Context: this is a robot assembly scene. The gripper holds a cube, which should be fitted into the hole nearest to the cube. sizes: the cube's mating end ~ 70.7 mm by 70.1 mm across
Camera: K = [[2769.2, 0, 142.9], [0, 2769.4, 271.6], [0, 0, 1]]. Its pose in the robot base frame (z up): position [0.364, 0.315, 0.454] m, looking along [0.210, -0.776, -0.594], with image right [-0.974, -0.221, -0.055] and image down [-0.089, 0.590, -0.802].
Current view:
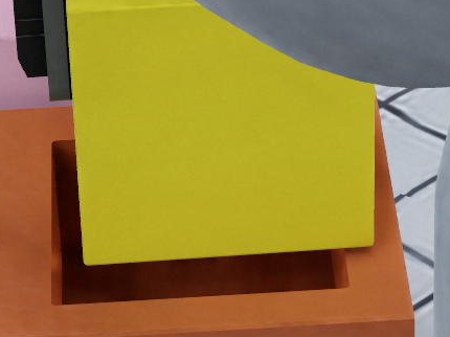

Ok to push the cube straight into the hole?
Not yet. Move the cube 6.5 mm left and 12.8 mm toward the camera. Then slide it straight in.
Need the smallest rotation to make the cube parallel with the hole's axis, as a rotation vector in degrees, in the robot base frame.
[-1, 0, 0]
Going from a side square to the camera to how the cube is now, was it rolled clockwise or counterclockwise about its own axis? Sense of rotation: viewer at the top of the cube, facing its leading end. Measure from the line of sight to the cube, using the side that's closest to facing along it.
Counterclockwise
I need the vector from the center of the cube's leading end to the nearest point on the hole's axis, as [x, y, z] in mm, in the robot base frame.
[3.4, 13.9, 0.0]
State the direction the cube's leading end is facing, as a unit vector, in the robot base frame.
[0.00, 0.01, -1.00]
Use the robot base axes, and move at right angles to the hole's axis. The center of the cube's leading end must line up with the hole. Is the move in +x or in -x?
+x
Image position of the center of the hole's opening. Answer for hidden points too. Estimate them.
(194, 211)
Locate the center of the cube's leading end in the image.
(219, 177)
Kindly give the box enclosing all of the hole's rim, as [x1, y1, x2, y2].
[51, 124, 350, 305]
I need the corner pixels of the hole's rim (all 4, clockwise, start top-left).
(51, 140), (326, 124), (350, 287), (51, 305)
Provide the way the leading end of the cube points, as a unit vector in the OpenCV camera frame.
[0.05, 0.81, 0.59]
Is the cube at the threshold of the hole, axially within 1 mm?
Yes
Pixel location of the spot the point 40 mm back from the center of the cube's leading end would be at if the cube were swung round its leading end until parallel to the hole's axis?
(212, 42)
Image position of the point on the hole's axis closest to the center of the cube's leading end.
(194, 208)
